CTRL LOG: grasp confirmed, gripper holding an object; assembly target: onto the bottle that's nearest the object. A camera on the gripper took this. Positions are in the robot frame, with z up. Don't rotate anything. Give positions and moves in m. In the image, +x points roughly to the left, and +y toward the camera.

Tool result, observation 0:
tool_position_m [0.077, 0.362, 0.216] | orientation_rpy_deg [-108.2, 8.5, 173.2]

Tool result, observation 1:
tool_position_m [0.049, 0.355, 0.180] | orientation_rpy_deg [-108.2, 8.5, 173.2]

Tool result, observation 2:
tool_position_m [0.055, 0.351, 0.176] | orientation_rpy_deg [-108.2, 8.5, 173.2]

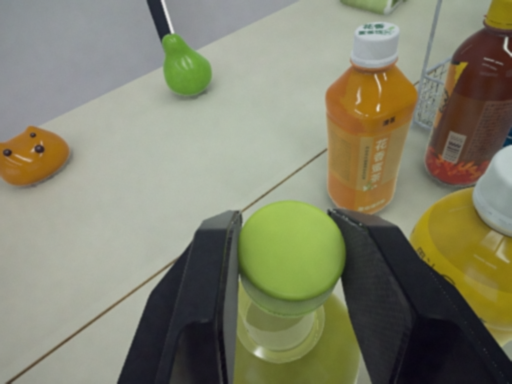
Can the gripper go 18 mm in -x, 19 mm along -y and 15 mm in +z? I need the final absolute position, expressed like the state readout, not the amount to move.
[0.037, 0.332, 0.191]

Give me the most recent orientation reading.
[-108.2, 8.5, 173.2]

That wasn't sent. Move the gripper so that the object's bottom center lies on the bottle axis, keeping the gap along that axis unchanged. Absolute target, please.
[0.061, 0.355, 0.176]
